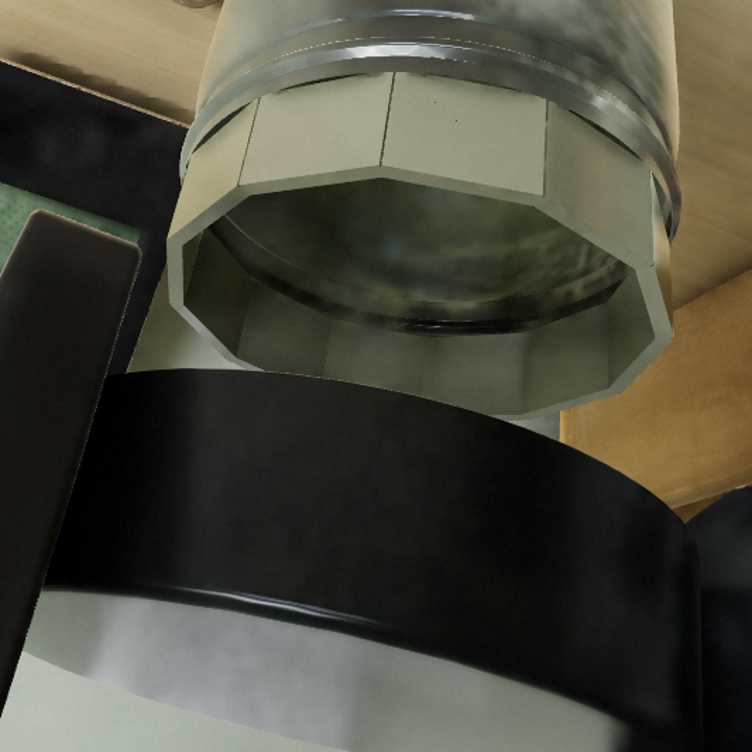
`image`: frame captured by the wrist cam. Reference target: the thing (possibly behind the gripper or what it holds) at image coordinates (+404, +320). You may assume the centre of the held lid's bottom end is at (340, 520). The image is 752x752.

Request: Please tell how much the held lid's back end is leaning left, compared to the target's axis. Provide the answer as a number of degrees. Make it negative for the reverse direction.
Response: 1

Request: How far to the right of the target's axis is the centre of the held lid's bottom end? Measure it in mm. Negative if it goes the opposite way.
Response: -3.0

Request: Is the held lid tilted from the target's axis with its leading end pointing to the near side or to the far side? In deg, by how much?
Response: Far side, 1°

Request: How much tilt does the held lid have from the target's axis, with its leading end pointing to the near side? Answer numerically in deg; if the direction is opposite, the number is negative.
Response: -1

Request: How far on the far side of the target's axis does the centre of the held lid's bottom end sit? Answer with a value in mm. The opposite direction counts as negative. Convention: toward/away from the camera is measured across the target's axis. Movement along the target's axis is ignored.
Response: -1.8

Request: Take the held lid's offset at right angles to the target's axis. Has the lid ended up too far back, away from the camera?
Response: No

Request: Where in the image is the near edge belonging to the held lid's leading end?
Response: (352, 375)

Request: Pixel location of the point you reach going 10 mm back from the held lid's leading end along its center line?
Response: (318, 655)

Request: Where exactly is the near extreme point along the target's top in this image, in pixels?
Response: (429, 169)

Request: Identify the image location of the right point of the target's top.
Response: (662, 357)

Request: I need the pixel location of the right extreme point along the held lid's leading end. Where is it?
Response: (681, 587)

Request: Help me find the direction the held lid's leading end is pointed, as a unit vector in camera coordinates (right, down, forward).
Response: [0.21, -0.81, 0.55]

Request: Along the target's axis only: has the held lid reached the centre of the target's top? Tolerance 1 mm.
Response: No

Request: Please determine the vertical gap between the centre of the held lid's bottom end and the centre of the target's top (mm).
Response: 19.3 mm

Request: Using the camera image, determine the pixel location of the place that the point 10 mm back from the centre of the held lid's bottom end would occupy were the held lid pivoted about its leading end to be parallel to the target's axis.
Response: (321, 656)

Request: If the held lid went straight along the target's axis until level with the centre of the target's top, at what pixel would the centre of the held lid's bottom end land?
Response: (371, 305)
